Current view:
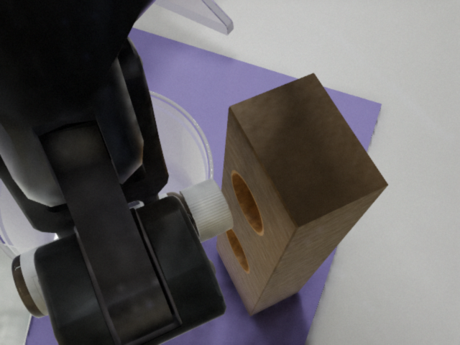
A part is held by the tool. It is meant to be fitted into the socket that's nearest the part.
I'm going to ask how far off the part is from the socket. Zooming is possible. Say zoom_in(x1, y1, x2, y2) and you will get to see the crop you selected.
zoom_in(160, 150, 290, 280)
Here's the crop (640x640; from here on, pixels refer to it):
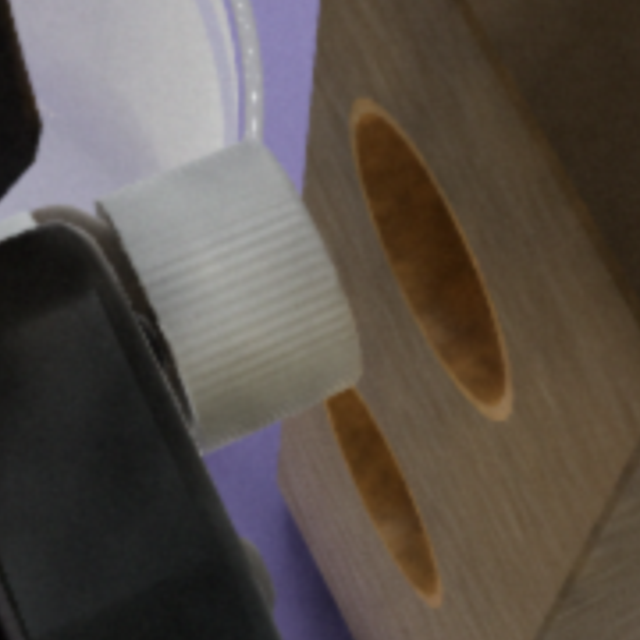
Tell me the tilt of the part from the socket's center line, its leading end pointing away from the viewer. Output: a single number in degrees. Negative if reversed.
-2
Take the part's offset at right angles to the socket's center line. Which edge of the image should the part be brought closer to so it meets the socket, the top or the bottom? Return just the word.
bottom
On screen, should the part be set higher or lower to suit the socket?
lower
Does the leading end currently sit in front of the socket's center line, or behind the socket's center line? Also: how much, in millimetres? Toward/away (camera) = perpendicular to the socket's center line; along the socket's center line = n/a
Behind, 3.8 mm
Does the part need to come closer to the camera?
Yes.
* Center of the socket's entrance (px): (428, 259)
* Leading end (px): (308, 258)
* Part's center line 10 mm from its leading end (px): (191, 309)
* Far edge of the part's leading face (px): (291, 267)
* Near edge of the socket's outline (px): (465, 244)
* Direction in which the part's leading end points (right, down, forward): [0.90, -0.38, 0.19]
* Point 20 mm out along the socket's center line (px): (192, 364)
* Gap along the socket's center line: 7.8 mm
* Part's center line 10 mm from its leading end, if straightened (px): (192, 309)
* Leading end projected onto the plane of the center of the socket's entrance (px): (397, 218)
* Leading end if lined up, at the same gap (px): (337, 299)
